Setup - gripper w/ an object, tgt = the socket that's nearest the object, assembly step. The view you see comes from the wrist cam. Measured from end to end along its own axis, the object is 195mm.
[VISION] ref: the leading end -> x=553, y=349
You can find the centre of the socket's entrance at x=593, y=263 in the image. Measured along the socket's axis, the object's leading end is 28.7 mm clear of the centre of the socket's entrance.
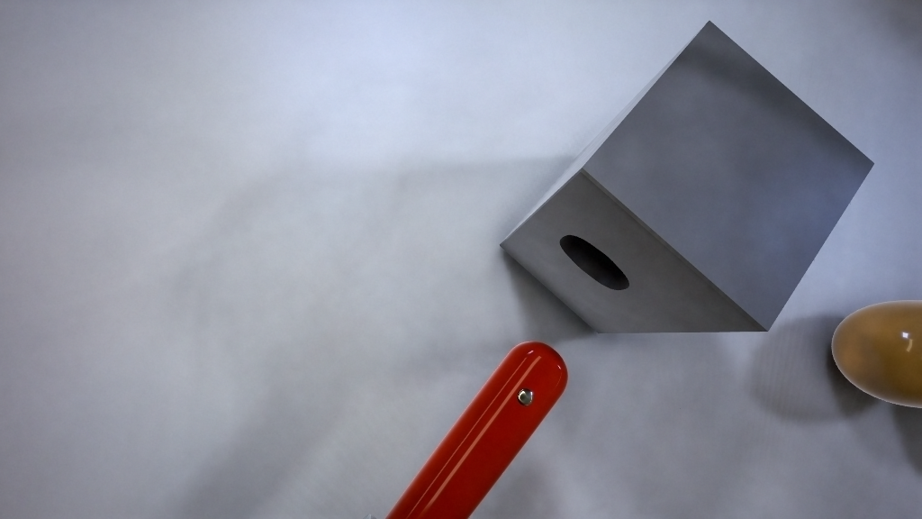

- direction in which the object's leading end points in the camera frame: [0.64, -0.73, 0.22]
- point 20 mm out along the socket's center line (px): x=554, y=311
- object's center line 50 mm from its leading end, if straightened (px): x=443, y=490
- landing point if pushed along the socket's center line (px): x=607, y=279
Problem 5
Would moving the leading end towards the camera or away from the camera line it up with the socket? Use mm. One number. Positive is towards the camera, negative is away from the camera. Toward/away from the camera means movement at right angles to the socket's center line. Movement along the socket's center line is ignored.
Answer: 3.6
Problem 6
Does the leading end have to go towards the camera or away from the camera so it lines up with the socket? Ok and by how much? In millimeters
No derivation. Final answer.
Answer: towards, 3.6 mm
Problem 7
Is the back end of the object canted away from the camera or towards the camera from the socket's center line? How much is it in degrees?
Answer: away, 0.5 degrees
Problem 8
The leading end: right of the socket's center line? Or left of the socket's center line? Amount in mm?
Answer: right, 6.4 mm
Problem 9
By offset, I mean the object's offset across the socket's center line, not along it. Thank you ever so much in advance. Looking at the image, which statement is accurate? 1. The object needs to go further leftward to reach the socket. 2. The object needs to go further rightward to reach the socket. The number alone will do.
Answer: 1
